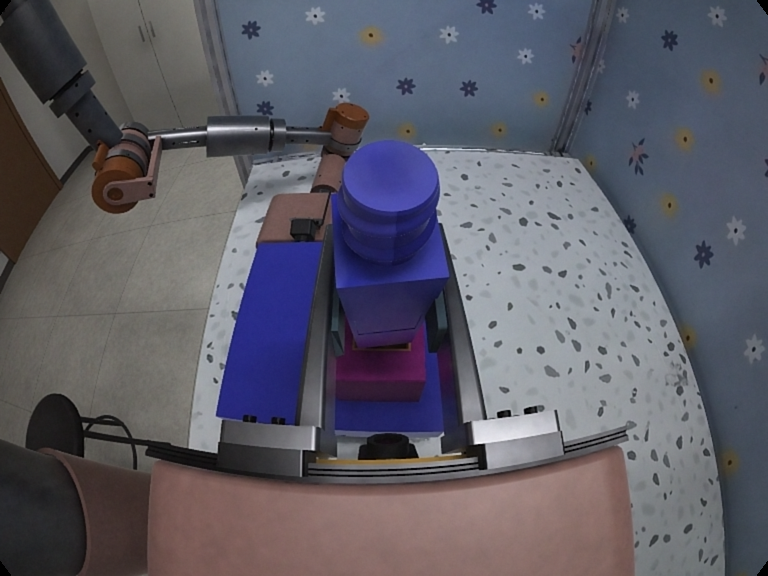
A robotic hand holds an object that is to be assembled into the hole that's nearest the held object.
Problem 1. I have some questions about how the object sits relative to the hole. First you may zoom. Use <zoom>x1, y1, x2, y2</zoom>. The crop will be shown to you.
<zoom>230, 80, 560, 410</zoom>
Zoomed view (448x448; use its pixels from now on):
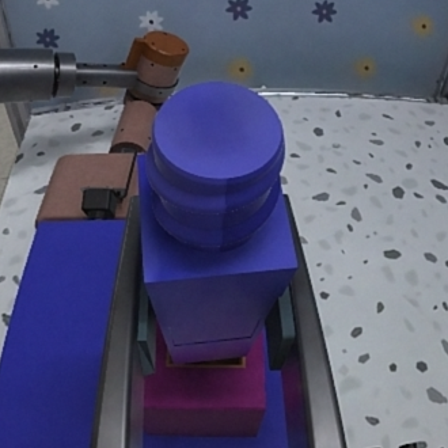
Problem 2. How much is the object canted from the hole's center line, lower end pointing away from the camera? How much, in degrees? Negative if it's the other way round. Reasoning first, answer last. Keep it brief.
If it were straight, the object would be seen about 28° from end-on
It's seen about 14° from end-on
Its tail end leans 28 - 14 = 14° toward the camera, so its lower end points away from the camera
Answer: +14
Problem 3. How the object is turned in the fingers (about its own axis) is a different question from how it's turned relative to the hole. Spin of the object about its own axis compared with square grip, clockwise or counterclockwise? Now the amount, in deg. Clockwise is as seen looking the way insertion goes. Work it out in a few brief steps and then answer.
Across its lower end, its midline runs from (170, 329) to (241, 321)
Square in the fingers, that would run from (170, 326) to (241, 324)
So it's rolled about 5° counterclockwise
Answer: Counterclockwise, 5°
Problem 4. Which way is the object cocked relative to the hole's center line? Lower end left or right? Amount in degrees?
Left, 2°
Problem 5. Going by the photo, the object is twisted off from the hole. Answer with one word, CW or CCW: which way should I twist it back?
CW
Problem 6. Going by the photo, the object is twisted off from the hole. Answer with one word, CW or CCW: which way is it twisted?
CCW
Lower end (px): (206, 325)
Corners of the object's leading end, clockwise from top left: (167, 295), (236, 288), (246, 356), (173, 364)
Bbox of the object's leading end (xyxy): [167, 288, 246, 364]
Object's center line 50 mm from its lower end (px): (208, 286)
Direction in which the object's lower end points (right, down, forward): [-0.02, 0.33, 0.94]
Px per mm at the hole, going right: 2.3
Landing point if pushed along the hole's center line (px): (206, 332)
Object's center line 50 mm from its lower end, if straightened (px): (201, 252)
